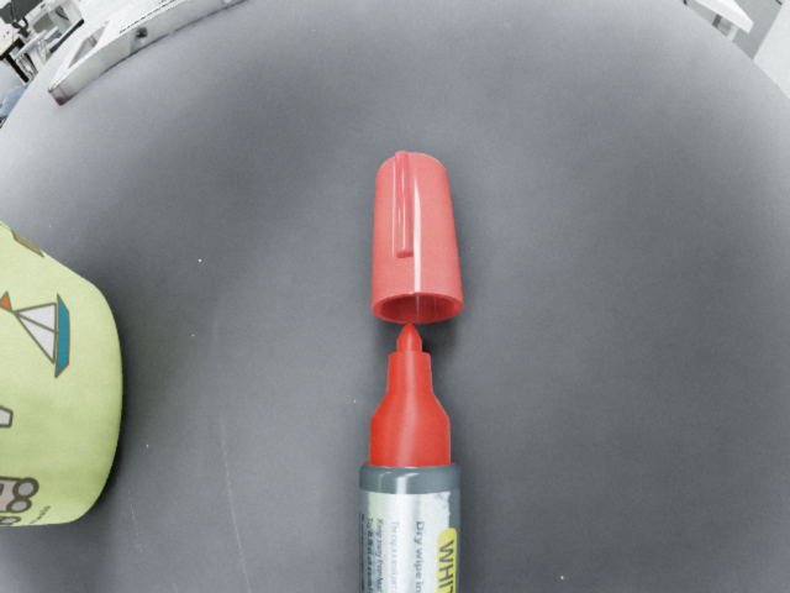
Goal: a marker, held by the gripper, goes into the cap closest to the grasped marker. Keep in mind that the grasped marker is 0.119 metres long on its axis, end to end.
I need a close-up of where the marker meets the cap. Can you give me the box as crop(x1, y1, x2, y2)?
crop(300, 240, 550, 490)
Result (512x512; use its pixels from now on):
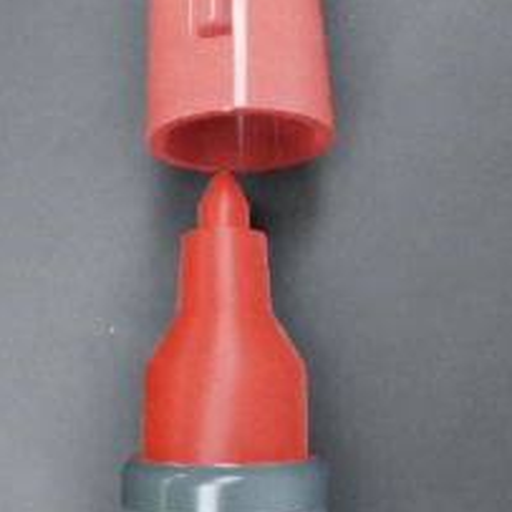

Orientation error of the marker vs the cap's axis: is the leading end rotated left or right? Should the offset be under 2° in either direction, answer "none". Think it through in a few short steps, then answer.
Leading end at x=223, y=171
20 mm back along its center line: x=224, y=387
If it were straight, that would be at x=228, y=387
The difference has a component of 3.3 px left
At about 11.4 px/mm, that's 3.3 / 11.4 = 0.3 mm
Its rear end leans asin(0.3 / 20) = 1° that way, so its leading end points right
=> none
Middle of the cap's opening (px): x=240, y=144
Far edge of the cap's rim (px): x=240, y=169
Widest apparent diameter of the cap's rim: 158 px
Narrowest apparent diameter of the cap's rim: 54 px
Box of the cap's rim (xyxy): [161, 114, 319, 168]
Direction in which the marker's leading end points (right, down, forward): [0.00, -0.93, 0.38]

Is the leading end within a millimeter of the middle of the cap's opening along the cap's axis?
No
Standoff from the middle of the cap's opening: 2.7 mm
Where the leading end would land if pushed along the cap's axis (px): x=222, y=144
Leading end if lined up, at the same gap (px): x=241, y=171
